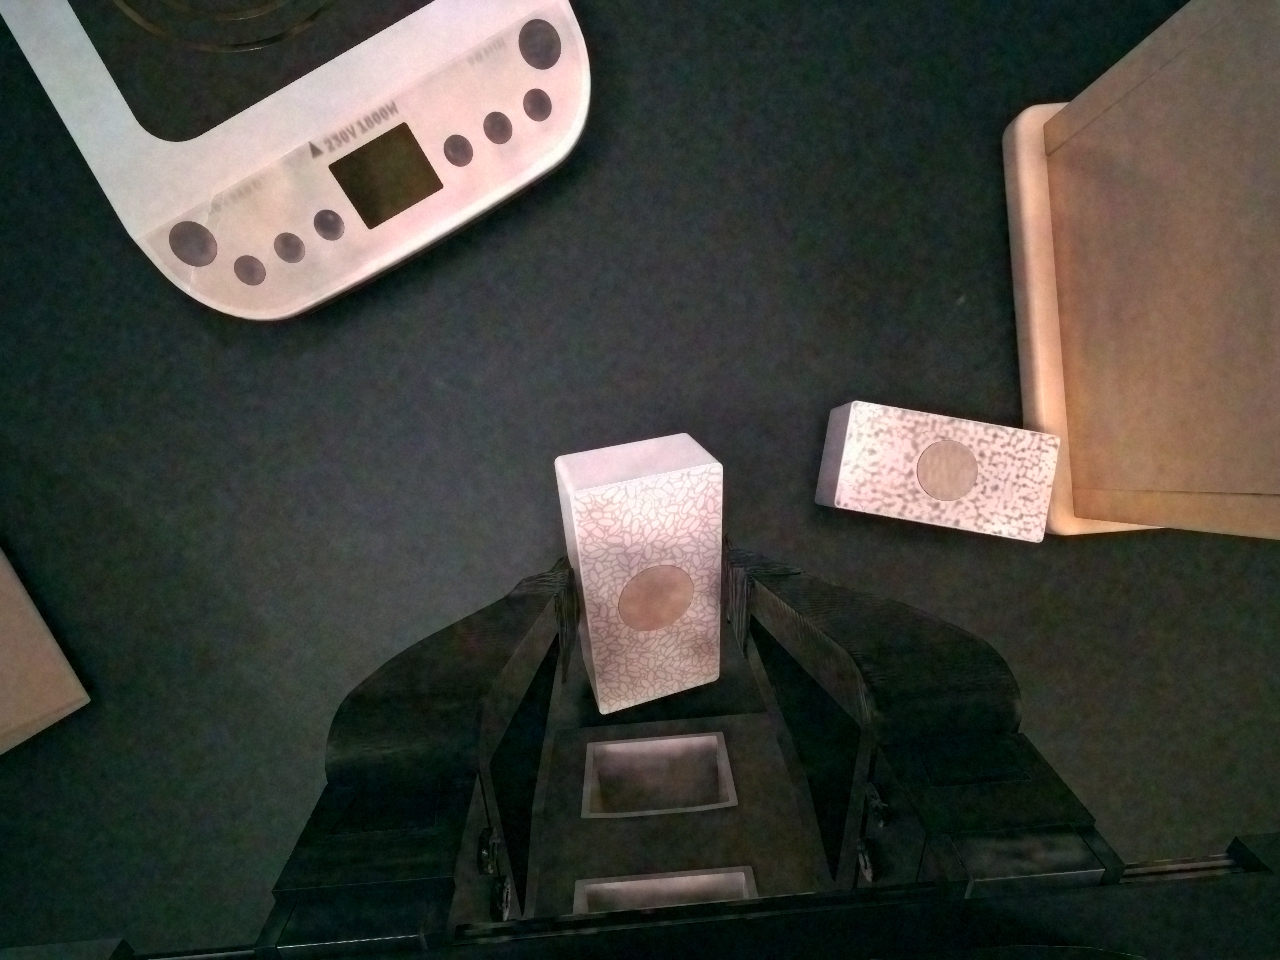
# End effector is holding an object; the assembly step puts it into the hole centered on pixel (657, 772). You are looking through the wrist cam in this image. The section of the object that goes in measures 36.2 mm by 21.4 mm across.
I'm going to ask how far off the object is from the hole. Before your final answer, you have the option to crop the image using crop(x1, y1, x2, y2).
crop(230, 250, 860, 880)
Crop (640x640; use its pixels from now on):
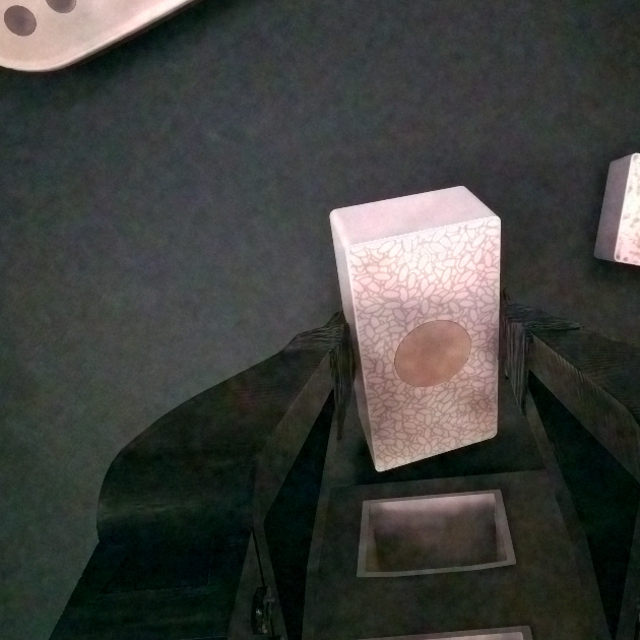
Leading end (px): [426, 428]
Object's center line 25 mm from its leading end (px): [421, 362]
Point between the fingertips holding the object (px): [422, 315]
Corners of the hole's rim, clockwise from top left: [369, 503], [494, 493], [508, 562], [364, 574]
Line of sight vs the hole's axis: 41°
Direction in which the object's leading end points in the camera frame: [0.06, 0.89, 0.46]
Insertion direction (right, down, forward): [0.08, 0.94, 0.34]
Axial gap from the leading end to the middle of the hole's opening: 23 mm
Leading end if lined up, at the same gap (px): [427, 466]
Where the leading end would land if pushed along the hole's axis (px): [432, 489]

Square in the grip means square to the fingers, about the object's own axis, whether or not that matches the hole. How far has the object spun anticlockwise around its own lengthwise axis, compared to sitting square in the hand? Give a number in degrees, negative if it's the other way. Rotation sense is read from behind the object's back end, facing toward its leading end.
+15

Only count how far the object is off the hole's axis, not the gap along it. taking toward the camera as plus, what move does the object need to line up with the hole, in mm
+15 mm

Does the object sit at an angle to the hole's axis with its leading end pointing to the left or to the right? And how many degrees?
1° left

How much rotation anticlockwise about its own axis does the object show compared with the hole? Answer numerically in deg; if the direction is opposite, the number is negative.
+16

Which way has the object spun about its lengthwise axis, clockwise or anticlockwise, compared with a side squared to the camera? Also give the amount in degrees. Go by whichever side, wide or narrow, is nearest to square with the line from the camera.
16° anticlockwise

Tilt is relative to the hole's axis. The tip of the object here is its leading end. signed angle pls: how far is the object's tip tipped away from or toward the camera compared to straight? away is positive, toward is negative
+7°
